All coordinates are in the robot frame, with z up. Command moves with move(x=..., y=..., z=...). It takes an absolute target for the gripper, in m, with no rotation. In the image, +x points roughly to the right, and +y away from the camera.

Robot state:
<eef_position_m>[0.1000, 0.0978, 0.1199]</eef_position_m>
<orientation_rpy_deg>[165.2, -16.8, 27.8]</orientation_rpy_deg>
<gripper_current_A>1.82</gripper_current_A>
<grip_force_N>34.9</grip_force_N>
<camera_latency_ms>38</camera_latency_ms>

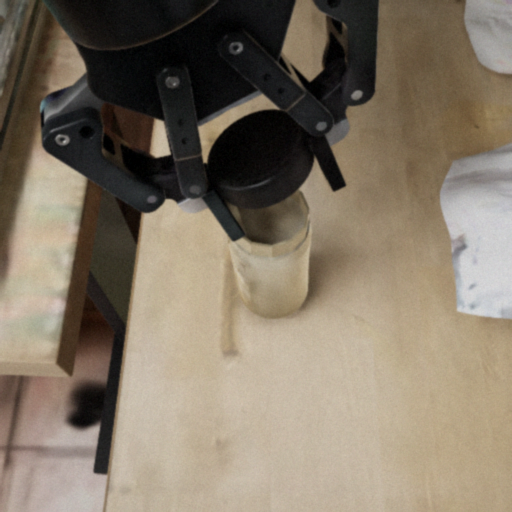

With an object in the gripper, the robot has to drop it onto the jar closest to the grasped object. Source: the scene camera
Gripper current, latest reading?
1.82 A
